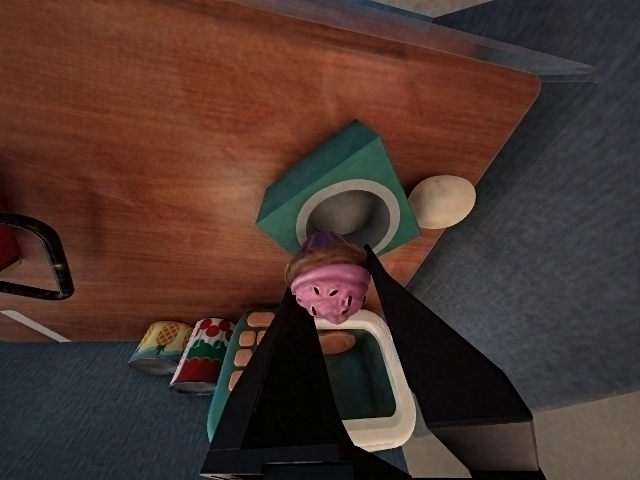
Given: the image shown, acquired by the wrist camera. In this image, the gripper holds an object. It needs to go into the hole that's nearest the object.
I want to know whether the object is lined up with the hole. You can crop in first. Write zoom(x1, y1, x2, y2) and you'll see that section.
zoom(150, 130, 410, 390)
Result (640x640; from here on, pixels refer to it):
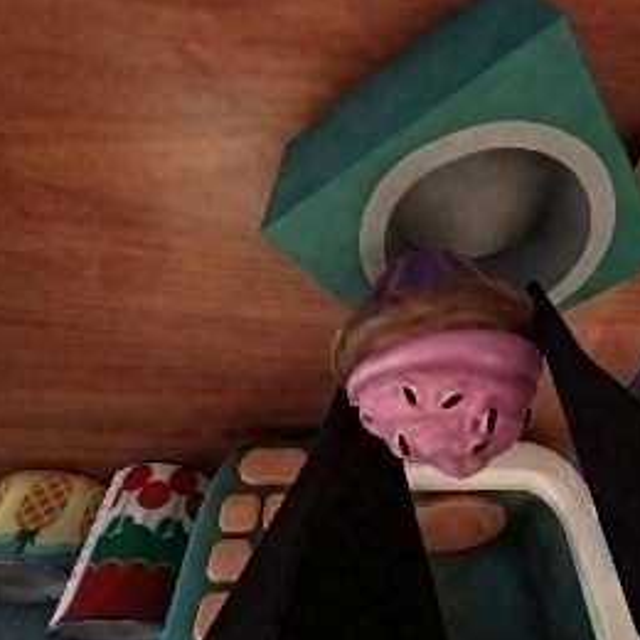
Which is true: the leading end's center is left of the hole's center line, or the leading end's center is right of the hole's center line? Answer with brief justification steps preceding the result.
Leading end at (427, 277), hole at (487, 243)
Gap along the axis ≈ 4.5 mm
Pushed straight in, it lands at (425, 267)
Its miss has a component of 65.9 px left
Scale that way ≈ 3.58 px/mm
Offset = 65.9 / 3.58 = 18.4 mm
Answer: Left
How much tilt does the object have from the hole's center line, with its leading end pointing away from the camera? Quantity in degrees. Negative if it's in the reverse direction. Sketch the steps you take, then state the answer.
If it were straight, the object would be seen about 41° from end-on
It's seen about 52° from end-on
Its back end leans 52 - 41 = 11° farther from the camera, so its leading end points closer to the camera
Answer: -11
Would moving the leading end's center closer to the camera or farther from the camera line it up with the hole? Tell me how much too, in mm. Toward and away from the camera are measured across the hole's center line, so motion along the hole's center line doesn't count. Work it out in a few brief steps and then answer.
Leading end at (427, 277), hole at (487, 243)
Gap along the axis ≈ 4.5 mm
Pushed straight in, it lands at (425, 267)
Its miss has a component of 9.3 px farther from the camera
Scale that way ≈ 2.76 px/mm
Offset = 9.3 / 2.76 = 3.4 mm
Answer: Closer, 3.4 mm
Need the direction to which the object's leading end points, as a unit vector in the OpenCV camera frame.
[-0.13, -0.77, 0.63]
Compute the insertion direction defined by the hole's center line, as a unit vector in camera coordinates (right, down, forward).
[-0.08, -0.64, 0.76]
